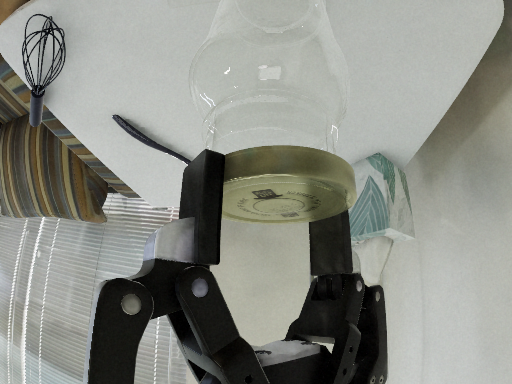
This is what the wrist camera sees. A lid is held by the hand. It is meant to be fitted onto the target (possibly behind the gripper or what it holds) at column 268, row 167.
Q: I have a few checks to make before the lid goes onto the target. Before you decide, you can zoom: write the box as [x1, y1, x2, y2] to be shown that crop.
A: [170, 0, 460, 290]
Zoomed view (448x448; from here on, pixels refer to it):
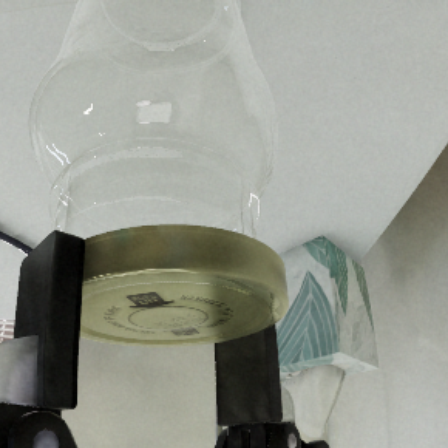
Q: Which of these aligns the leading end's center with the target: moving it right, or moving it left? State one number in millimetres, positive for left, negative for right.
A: 4
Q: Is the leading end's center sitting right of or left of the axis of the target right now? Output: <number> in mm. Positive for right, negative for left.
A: 4
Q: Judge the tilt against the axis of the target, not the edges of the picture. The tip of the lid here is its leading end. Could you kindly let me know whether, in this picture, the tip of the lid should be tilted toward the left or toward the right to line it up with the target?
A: The tip should be tilted toward the right.
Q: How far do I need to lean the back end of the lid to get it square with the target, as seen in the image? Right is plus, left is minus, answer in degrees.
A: -3°
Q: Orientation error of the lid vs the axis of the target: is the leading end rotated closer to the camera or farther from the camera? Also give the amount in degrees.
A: Closer, 3°
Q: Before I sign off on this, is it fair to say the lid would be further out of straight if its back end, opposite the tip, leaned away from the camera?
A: Yes
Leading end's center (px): (166, 283)
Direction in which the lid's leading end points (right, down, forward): [0.01, -0.94, 0.34]
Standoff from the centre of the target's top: 7 mm
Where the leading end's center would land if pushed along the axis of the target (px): (166, 259)
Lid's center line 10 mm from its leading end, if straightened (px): (165, 317)
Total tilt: 4°
